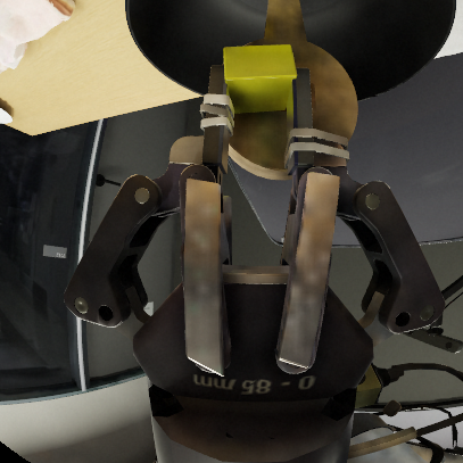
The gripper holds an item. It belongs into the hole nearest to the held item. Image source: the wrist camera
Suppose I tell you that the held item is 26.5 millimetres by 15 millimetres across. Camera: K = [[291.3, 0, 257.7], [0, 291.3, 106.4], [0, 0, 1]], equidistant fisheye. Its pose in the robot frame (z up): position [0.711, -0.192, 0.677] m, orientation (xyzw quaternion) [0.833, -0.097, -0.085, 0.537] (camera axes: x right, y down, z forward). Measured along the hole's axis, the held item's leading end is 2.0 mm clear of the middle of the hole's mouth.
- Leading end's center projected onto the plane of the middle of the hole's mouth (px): (254, 99)
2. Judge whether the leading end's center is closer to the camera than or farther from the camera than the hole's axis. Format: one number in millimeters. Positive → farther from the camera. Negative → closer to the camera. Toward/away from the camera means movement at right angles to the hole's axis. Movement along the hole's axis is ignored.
-6.1
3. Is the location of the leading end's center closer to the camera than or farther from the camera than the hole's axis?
Closer
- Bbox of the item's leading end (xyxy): [225, 82, 285, 114]
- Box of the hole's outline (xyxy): [258, 80, 316, 113]
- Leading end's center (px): (254, 97)
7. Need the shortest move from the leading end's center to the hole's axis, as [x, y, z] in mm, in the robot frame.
[14.6, -5.0, -2.9]
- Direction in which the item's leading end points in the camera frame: [-0.07, 0.44, 0.90]
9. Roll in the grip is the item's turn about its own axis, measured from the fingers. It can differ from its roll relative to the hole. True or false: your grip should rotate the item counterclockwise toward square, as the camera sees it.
False
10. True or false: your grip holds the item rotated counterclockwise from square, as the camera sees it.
True
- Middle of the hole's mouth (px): (287, 96)
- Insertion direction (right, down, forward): [-0.07, 0.40, 0.91]
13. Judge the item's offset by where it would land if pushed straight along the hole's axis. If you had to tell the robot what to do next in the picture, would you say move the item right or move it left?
I'd say move it right.
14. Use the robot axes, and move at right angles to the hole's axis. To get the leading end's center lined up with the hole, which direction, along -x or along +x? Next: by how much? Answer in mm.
+x, 14.6 mm
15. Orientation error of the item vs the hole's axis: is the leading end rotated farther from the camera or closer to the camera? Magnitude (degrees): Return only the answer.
Closer, 2°
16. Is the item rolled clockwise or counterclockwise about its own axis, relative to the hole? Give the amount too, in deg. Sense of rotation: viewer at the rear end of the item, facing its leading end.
Counterclockwise, 7°
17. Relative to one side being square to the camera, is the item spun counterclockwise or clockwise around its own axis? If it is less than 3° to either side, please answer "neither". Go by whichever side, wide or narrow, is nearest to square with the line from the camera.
Counterclockwise
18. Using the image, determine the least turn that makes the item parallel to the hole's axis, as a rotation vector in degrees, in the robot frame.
[2, -1, 0]
